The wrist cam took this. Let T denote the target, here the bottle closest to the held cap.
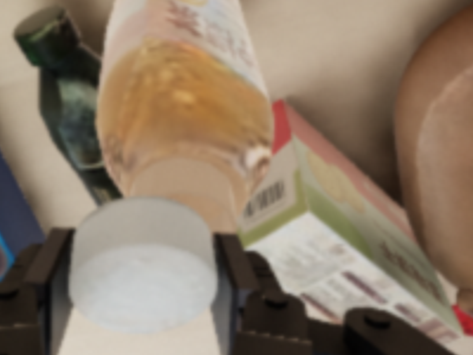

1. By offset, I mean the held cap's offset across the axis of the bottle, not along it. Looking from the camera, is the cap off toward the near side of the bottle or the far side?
Near side
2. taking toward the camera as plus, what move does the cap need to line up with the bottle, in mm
-4.1 mm
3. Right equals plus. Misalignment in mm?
-11.5 mm
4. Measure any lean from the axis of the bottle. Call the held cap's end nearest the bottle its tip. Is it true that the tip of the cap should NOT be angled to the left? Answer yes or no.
yes
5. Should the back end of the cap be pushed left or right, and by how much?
Left, 5°
